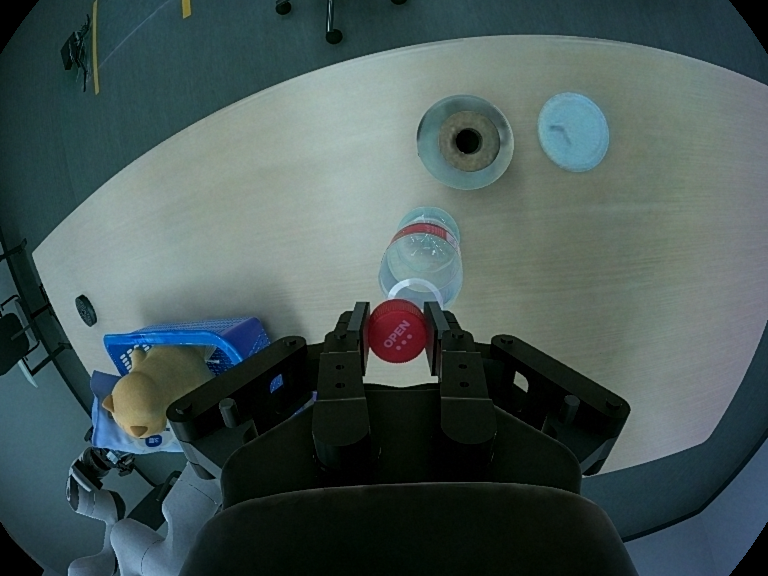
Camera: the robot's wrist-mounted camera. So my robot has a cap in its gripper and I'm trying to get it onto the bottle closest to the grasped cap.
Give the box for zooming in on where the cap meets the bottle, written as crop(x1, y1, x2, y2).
crop(310, 220, 460, 370)
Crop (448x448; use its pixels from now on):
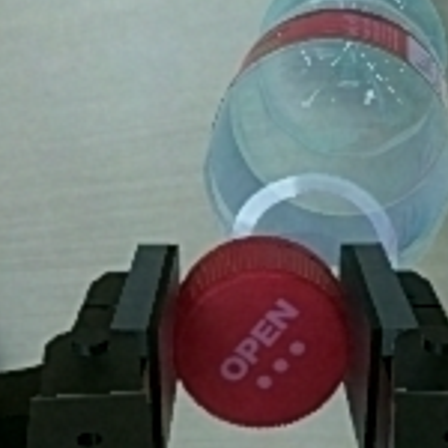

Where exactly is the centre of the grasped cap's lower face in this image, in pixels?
[260, 315]

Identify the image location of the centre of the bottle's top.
[313, 252]

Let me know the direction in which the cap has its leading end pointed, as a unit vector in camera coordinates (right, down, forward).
[0.02, -0.29, 0.96]

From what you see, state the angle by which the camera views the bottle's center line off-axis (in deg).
30°

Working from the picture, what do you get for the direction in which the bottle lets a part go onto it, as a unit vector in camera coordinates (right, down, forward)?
[0.19, -0.44, 0.88]

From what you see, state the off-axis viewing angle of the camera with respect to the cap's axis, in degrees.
24°

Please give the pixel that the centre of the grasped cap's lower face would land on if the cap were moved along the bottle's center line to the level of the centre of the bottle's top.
[278, 250]

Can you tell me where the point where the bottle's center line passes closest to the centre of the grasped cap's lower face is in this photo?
[299, 318]

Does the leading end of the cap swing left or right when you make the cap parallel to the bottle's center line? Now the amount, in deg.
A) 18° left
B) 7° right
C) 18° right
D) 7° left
B

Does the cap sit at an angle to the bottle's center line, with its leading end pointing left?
Yes

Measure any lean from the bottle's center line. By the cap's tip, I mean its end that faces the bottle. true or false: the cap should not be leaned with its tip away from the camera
true

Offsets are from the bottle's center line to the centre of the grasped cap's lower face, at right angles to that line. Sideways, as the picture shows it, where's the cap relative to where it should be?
Too far left

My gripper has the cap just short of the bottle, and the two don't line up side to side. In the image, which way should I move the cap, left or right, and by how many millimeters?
Right, 6.6 mm
